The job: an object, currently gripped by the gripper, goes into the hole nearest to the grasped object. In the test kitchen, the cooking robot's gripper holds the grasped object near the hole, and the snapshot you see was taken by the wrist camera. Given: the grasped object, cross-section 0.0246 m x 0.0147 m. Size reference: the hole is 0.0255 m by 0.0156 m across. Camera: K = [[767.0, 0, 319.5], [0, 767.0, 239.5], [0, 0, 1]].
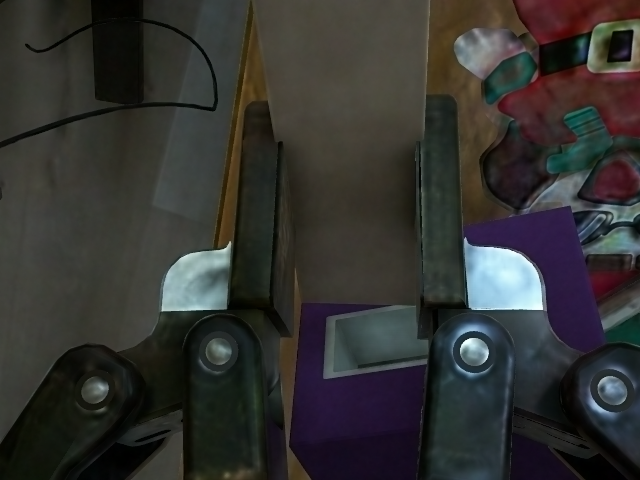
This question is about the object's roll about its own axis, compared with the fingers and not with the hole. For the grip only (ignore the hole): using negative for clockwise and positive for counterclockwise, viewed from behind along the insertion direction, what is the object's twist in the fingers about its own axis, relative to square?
-2°
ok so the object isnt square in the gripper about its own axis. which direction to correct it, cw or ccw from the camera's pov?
ccw
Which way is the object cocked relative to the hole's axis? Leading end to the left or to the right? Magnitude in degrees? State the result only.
left, 12°
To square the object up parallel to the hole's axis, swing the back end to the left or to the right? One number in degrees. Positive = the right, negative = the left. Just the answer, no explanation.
-12
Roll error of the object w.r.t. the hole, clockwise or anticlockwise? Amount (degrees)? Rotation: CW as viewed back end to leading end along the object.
clockwise, 3°
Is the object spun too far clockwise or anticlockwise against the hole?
clockwise
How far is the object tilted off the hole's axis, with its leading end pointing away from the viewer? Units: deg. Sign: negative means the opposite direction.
+10
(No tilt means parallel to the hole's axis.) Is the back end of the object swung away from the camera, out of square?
No
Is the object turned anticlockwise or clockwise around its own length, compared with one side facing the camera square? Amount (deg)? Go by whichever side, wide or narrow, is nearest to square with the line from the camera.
clockwise, 5°
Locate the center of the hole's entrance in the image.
(386, 337)
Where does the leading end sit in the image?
(360, 276)
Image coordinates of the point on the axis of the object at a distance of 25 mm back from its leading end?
(355, 199)
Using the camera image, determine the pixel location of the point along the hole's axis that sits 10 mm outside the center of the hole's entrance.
(374, 310)
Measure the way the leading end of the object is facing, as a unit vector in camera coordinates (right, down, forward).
[0.07, 0.63, 0.77]
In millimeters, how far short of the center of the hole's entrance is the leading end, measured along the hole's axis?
21.4 mm
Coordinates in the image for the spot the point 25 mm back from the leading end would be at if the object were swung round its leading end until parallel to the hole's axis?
(324, 193)
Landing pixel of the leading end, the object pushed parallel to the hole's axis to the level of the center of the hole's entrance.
(385, 335)
